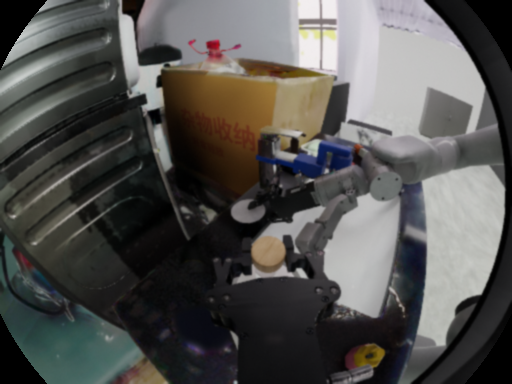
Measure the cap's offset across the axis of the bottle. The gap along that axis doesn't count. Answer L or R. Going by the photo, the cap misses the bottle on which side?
R

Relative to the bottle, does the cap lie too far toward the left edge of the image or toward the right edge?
It lies too far toward the right edge.

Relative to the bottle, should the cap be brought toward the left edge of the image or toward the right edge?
It should be brought toward the left edge.

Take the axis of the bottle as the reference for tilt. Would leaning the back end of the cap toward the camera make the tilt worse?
Yes

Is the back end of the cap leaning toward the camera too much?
Yes

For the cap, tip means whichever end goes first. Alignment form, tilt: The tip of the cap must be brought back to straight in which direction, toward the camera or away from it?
The tip must be brought back 9° toward the camera.

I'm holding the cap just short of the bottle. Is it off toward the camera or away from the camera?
It's off toward the camera.

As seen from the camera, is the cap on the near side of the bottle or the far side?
near

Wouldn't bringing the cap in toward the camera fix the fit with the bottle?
No
